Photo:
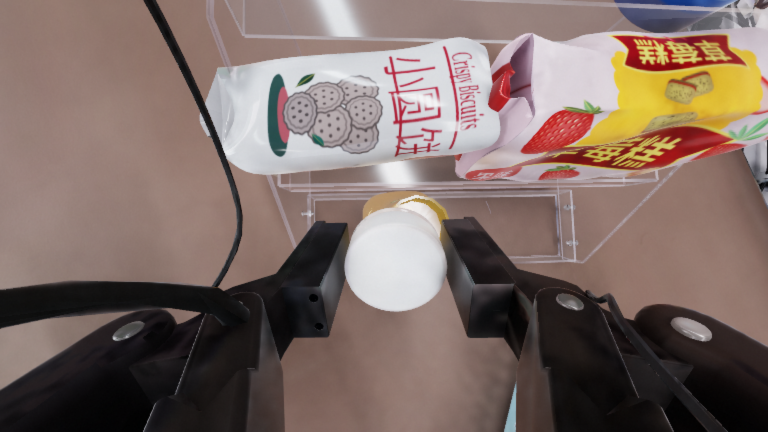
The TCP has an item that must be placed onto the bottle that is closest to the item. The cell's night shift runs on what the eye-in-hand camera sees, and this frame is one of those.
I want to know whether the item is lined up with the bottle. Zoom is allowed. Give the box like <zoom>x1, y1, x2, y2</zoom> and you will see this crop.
<zoom>260, 170, 470, 380</zoom>
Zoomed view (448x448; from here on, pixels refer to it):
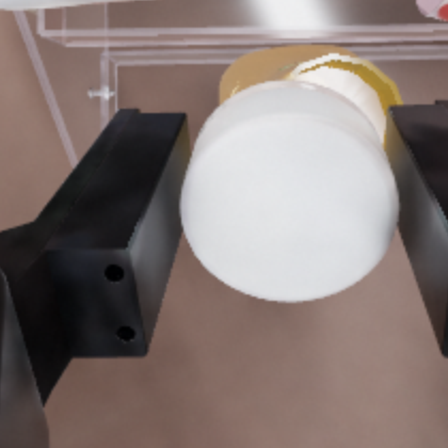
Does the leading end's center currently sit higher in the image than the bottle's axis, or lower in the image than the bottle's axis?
Lower
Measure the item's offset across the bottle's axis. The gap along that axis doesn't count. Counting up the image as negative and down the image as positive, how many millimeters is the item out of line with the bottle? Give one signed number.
+9.6 mm
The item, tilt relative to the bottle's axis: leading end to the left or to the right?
Right
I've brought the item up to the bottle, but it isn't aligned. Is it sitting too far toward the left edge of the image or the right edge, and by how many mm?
The left edge, 13.3 mm
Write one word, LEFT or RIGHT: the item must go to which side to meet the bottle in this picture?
RIGHT
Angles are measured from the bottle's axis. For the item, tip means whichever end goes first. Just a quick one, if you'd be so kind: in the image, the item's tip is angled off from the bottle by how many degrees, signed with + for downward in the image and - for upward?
-24°
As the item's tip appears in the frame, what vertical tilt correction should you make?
Tip tilted down
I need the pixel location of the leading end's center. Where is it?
(287,170)
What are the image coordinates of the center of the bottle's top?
(338,124)
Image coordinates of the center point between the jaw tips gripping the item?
(286,140)
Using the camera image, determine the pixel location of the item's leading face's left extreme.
(192,166)
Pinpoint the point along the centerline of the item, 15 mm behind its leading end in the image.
(288,211)
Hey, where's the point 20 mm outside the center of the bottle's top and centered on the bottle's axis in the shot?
(359,122)
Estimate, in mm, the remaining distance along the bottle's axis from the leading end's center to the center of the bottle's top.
Can't tell exactly when looking along the axis: probably 9 to 22 mm. A look from the side would settle it.
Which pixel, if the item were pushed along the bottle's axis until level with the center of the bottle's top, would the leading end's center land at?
(281,165)
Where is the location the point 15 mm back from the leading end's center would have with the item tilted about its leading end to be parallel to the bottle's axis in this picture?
(297,176)
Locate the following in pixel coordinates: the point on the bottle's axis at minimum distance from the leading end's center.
(351,123)
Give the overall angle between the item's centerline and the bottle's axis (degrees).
25 degrees
